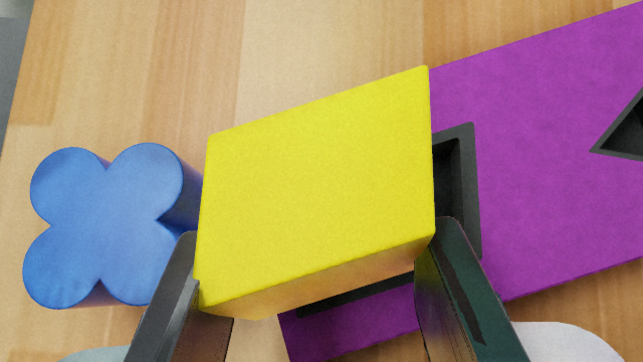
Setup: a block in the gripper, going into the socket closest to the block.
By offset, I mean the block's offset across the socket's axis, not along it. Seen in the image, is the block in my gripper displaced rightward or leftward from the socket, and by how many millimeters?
Leftward, 13.1 mm
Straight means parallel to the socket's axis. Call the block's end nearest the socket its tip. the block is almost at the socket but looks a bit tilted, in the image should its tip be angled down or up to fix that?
its tip should be angled up.
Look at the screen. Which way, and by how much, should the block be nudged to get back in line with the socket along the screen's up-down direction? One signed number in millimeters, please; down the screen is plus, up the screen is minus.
-5.4 mm
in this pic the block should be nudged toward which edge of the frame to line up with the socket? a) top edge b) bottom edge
a
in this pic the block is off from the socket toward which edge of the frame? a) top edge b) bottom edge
b
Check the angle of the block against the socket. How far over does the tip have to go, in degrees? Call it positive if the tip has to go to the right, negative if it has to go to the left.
-2.1°
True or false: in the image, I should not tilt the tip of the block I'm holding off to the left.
False
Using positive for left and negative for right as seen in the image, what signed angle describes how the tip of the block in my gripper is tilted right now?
-2.1°
